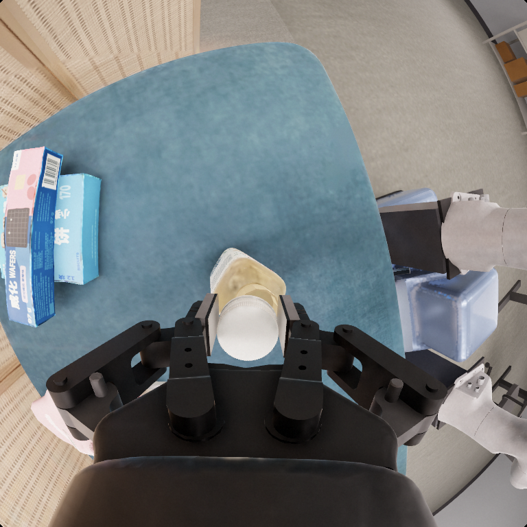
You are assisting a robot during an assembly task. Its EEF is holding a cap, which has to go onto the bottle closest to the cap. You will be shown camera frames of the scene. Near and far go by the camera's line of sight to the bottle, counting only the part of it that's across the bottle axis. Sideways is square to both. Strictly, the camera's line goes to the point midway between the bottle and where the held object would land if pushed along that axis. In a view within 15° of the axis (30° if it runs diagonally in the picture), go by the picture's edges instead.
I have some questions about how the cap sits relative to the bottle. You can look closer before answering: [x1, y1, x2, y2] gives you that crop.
[180, 260, 300, 380]
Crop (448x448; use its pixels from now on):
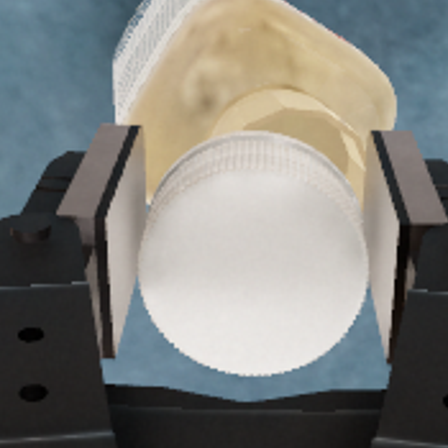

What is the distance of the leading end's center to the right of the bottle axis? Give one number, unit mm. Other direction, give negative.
-11.1

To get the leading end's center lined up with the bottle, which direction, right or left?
Right

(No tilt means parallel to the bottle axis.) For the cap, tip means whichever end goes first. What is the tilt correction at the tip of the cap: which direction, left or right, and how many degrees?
Left, 8°

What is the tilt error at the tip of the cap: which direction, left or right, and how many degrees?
Right, 8°

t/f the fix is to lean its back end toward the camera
false

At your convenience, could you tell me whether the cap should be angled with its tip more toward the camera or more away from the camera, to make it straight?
Toward
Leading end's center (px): [254, 235]
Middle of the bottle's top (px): [295, 185]
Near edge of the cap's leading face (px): [202, 141]
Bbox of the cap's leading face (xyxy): [145, 129, 363, 333]
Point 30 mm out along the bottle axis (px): [329, 237]
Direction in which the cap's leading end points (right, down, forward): [-0.05, -0.12, 0.99]
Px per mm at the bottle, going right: 5.0
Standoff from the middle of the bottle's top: 23.9 mm
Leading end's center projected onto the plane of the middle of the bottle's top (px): [235, 194]
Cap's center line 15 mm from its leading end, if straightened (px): [268, 267]
